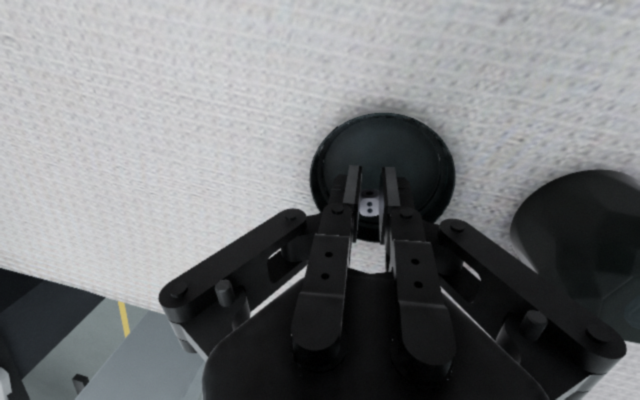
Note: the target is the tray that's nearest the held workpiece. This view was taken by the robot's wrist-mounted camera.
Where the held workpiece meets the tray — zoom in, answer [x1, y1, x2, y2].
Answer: [250, 70, 520, 340]
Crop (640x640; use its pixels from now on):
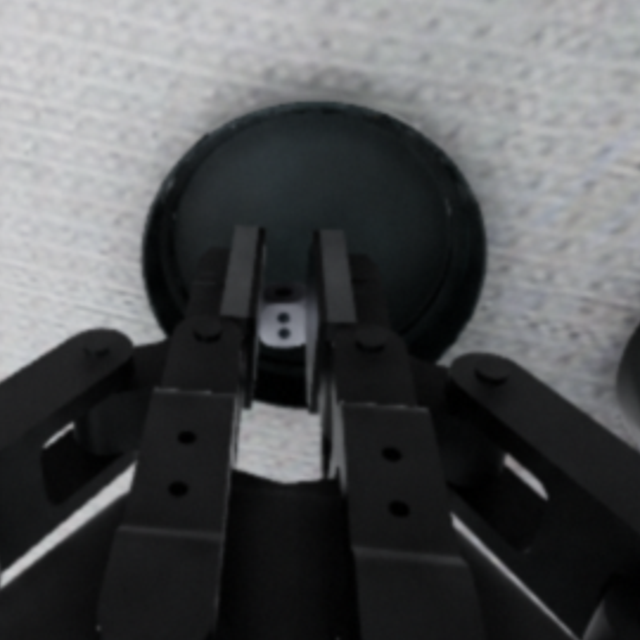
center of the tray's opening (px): (306, 272)
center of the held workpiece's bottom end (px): (284, 302)
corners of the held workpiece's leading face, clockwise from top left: (259, 281), (308, 280), (309, 322), (262, 323)
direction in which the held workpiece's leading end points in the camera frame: [0.15, -0.48, 0.86]
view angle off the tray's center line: 26°
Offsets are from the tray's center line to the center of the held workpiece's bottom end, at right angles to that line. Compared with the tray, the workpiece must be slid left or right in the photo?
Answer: Right
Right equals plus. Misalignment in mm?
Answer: -4.9 mm
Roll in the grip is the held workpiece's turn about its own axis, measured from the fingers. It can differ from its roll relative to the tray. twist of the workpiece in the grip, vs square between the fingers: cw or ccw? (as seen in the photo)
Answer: ccw
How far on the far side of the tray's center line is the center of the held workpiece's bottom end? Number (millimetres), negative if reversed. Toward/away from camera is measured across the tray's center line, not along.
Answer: 6.3
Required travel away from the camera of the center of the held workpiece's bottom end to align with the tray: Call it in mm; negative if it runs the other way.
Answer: -6.3
